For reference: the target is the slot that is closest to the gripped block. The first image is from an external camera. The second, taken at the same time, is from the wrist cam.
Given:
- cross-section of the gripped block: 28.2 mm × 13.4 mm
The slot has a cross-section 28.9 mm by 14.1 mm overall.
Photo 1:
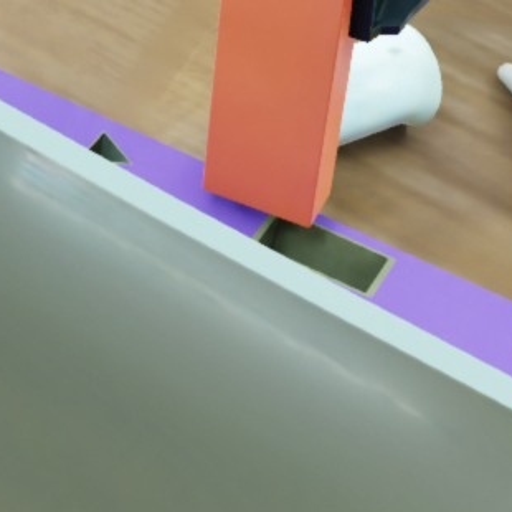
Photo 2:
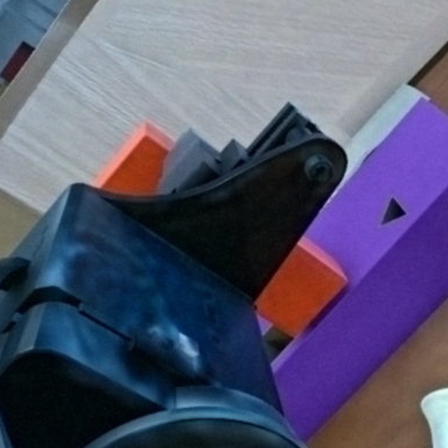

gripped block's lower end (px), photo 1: [265, 192]
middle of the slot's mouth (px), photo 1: [322, 251]
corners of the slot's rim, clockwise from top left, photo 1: [281, 209], [388, 258], [365, 293], [256, 243]
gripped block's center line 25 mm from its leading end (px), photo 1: [275, 115]
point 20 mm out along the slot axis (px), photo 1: [339, 189]
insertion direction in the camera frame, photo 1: [-0.14, 0.66, 0.74]
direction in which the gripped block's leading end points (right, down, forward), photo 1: [-0.05, 0.64, 0.77]
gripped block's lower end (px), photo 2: [316, 298]
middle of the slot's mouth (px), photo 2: [286, 327]
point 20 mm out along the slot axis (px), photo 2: [246, 306]
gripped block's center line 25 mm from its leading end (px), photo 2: [265, 263]
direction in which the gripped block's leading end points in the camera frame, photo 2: [0.73, 0.59, 0.35]
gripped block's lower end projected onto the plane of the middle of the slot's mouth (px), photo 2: [324, 303]
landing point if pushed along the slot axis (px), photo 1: [263, 204]
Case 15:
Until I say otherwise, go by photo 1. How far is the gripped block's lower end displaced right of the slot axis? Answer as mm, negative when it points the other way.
-16.6
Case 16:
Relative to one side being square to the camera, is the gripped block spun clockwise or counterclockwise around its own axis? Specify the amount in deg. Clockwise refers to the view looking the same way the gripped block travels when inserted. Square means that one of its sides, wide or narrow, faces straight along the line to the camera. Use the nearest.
18° clockwise
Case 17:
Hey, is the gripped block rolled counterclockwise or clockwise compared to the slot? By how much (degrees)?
3° counterclockwise
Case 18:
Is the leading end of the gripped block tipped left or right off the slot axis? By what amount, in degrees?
4° right
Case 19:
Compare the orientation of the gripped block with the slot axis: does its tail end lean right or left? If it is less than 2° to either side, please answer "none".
left
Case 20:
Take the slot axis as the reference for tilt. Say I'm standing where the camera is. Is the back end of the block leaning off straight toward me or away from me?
Toward
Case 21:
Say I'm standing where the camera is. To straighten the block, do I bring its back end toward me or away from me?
Away
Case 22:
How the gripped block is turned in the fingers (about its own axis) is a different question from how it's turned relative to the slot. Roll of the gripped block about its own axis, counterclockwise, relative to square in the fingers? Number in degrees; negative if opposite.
-1
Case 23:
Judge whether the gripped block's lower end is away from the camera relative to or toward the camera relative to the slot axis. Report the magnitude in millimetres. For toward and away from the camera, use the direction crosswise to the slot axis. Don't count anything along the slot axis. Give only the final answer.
10.9 mm away
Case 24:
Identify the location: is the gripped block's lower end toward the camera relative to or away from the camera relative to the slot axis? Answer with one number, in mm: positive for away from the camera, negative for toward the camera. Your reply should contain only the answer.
10.9
